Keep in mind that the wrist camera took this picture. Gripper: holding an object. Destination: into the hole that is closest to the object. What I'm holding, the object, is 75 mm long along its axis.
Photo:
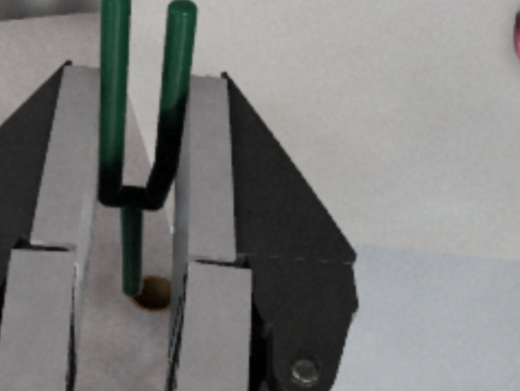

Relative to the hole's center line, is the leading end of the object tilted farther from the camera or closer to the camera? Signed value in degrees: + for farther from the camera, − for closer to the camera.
0
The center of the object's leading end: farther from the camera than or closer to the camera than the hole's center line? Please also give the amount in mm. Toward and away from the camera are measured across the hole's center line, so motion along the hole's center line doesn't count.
closer, 2.8 mm
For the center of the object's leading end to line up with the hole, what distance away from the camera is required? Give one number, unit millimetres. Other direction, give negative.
2.8
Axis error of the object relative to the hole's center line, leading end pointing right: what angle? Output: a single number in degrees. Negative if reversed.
1
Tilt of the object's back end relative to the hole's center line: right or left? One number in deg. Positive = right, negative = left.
-1
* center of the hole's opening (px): (153, 293)
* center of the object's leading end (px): (131, 290)
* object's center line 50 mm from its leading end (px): (143, 119)
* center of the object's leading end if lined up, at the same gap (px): (154, 283)
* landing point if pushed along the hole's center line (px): (130, 301)
